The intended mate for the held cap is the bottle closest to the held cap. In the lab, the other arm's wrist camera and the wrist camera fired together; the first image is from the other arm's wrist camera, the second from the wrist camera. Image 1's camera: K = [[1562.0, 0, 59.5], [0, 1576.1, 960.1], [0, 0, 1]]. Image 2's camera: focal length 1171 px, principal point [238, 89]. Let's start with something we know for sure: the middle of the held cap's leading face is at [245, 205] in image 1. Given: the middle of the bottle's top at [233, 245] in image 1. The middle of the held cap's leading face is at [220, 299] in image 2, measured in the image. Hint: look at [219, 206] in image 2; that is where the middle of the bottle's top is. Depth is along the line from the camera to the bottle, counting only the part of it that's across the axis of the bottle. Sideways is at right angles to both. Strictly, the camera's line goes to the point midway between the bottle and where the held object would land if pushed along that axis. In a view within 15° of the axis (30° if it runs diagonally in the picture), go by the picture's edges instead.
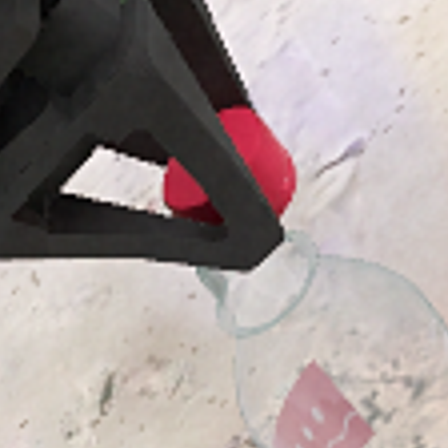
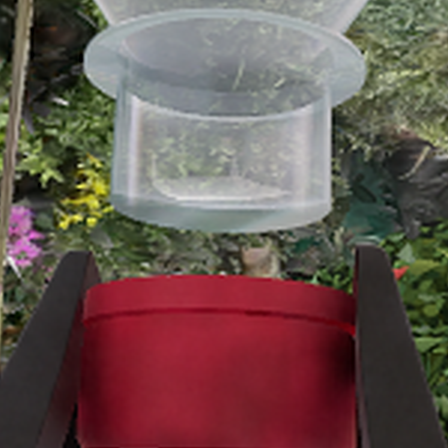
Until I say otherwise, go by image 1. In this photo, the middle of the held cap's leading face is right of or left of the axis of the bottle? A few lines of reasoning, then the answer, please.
Leading end at [245, 205], bottle at [233, 245]
Gap along the axis ≈ 8.8 mm
Pushed straight on, it lands at [263, 228]
Its miss has a component of 33.7 px right
Scale that way ≈ 4.0 px/mm
Offset = 33.7 / 4.0 = 8.4 mm
Final answer: right
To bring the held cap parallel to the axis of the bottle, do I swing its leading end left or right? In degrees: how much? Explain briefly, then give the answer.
Leading end at [245, 205]
10 mm back along its center line: [225, 178]
If it were straight, that would be at [224, 179]
The difference has a component of 0.7 px right
At about 4.18 px/mm, that's 0.7 / 4.18 = 0.2 mm
Its back end leans asin(0.2 / 10) = 1° that way, so its leading end points left
Final answer: 1 degree right
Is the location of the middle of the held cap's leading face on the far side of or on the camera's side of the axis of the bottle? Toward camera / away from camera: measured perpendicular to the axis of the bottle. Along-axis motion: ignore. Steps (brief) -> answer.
Image 1: leading end at [245, 205], bottle at [233, 245]
Image 2: leading end at [220, 299], bottle at [219, 206]
Let g be the gap along the axis, d the offset away from image 1's camera, and s the offset to the right in image 1
s ≈ 8.4 mm
In image 1 it looks 5.0 mm out along the axis: 0.83 g + 0.56 d - 0.01 s = 5.0
In image 2 it looks 0.6 mm across the axis (right is positive): 0.87 d + 0.49 s = 0.6
Solving: g = 8.9 mm, d = -4.0 mm
Final answer: camera's side
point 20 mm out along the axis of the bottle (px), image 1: [192, 194]
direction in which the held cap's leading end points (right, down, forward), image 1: [0.61, 0.35, 0.71]
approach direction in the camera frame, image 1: [0.62, 0.34, 0.70]
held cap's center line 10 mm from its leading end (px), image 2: [218, 387]
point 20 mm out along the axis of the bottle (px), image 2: [212, 388]
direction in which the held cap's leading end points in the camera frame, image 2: [0.03, -0.94, 0.33]
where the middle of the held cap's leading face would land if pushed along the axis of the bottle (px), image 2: [223, 226]
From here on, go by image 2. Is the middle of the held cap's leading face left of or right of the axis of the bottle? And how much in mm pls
0.5 mm right
